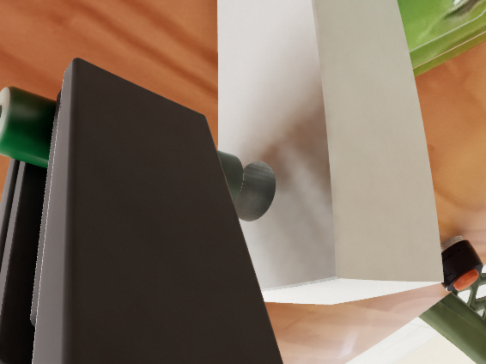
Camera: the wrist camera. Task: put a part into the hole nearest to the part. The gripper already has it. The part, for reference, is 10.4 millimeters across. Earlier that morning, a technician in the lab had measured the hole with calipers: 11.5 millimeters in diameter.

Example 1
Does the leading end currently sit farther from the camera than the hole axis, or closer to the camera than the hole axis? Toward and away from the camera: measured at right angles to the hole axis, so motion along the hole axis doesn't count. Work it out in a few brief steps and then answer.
Leading end at [226, 182], hole at [252, 191]
Gap along the axis ≈ 6.2 mm
Pushed straight in, it lands at [250, 188]
Its miss has a component of 2.9 px farther from the camera
Scale that way ≈ 3.62 px/mm
Offset = 2.9 / 3.62 = 0.8 mm
=> farther
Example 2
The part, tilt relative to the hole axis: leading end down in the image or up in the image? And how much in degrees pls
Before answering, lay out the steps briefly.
Leading end at [226, 182]
30 mm back along its center line: [76, 142]
If it were straight, that would be at [79, 139]
The difference has a component of 3.7 px down in the image
At about 6.41 px/mm, that's 3.7 / 6.41 = 0.6 mm
Its rear end leans asin(0.6 / 30) = 1° that way, so its leading end points up in the image
=> 1° up
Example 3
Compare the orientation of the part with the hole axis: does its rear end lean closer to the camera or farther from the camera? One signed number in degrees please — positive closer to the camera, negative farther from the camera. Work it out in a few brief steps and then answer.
If it were straight, the part would be seen about 50° from end-on
It's seen about 52° from end-on
Its rear end leans 52 - 50 = 2° farther from the camera, so its leading end points closer to the camera
=> -2
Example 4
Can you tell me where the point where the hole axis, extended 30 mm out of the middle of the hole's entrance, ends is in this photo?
[115, 153]
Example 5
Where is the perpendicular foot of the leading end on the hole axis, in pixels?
[228, 185]
